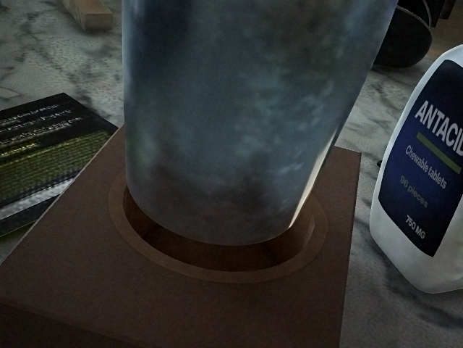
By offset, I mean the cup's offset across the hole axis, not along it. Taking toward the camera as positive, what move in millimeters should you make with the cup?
-8.6 mm

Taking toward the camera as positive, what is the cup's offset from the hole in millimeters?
8.6 mm

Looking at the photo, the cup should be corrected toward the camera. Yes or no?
No

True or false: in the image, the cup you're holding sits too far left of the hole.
True
